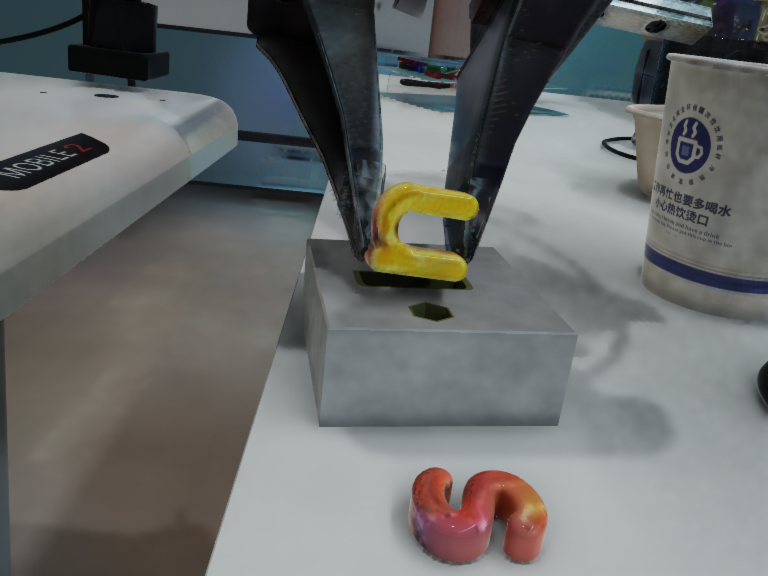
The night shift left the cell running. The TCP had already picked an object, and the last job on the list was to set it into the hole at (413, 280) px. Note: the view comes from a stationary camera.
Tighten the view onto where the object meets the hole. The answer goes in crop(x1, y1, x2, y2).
crop(260, 140, 520, 400)
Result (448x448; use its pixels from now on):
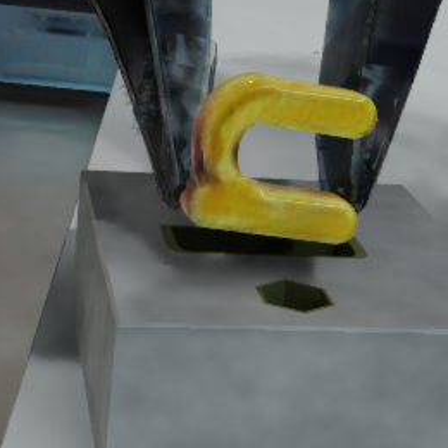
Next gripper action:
Tilt the object's top 3 degrees to the left and 9 degrees toward the viewer, pivoting on its lower end. Move the object 14.7 mm away from the viewer. Then push it straight in.
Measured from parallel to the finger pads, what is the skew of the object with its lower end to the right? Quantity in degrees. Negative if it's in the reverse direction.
-1
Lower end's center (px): [265, 233]
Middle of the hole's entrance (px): [263, 241]
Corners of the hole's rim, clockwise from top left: [170, 226], [341, 232], [359, 257], [179, 250]
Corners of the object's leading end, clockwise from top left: [179, 216], [338, 237], [352, 249], [187, 227]
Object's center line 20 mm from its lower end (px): [291, 89]
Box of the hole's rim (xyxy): [170, 226, 359, 257]
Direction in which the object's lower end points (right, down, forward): [-0.17, 0.96, 0.22]
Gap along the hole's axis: 6.7 mm
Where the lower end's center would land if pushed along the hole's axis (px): [259, 277]
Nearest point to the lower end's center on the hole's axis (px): [269, 199]
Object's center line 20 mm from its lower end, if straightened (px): [283, 91]
